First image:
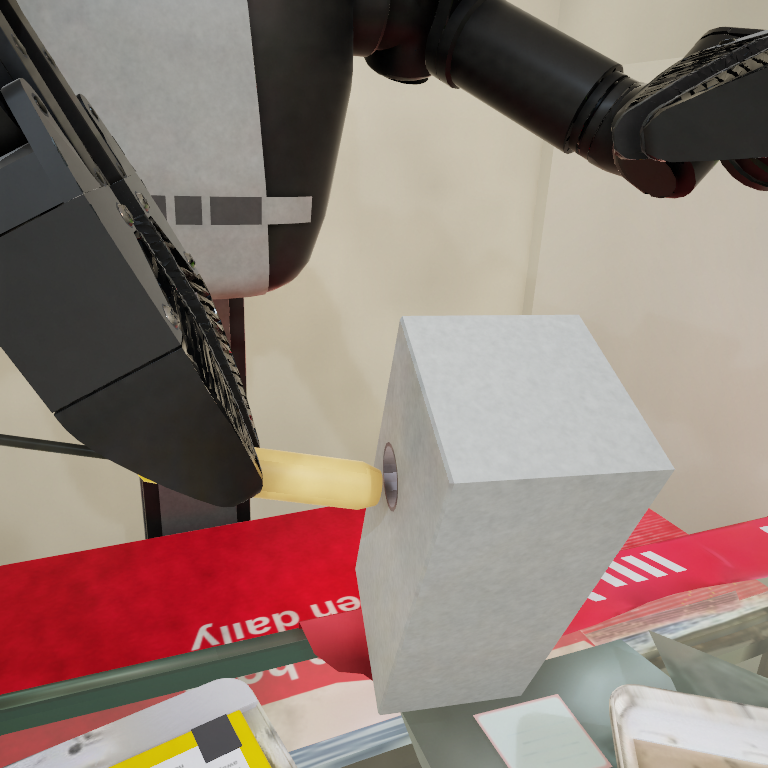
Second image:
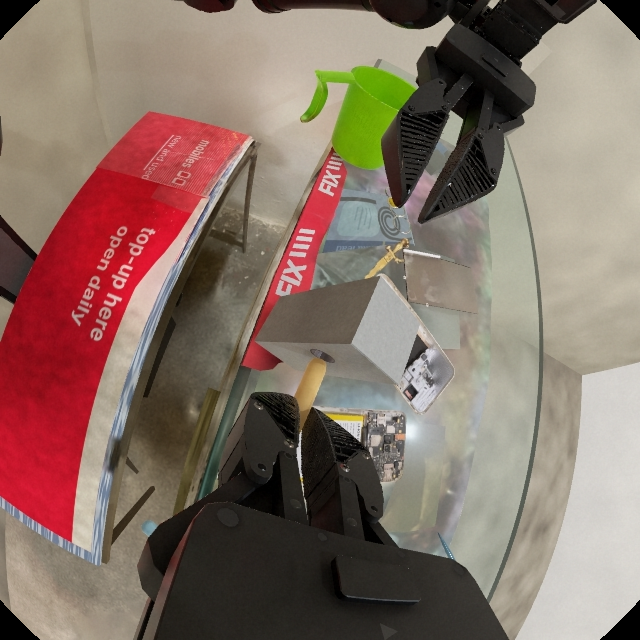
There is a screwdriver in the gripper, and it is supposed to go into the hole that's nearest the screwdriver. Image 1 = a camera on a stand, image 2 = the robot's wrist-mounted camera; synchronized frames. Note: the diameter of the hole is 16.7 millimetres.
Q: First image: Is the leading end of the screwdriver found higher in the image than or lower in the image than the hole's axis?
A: lower
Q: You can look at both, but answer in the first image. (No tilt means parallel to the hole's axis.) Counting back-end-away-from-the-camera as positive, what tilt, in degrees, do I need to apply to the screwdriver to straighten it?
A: 7 degrees
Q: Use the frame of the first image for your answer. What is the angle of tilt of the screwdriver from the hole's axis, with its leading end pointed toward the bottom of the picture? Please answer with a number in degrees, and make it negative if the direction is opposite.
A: 10
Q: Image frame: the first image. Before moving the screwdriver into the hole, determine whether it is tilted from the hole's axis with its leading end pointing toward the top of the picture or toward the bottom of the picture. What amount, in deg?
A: down, 10°
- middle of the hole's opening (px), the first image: (390, 476)
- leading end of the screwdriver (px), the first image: (376, 487)
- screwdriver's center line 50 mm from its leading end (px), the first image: (189, 464)
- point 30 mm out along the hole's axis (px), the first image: (280, 483)
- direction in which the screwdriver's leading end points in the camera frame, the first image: [0.94, 0.17, 0.29]
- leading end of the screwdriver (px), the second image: (319, 361)
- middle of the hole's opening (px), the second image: (322, 356)
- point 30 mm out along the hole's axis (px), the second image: (303, 395)
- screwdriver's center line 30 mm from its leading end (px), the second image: (303, 399)
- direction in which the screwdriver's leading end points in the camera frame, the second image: [0.34, -0.75, 0.57]
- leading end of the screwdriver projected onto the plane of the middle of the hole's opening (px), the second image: (321, 357)
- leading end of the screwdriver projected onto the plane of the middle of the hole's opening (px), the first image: (389, 486)
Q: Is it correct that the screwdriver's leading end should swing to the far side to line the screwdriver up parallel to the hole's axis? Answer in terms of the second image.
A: no
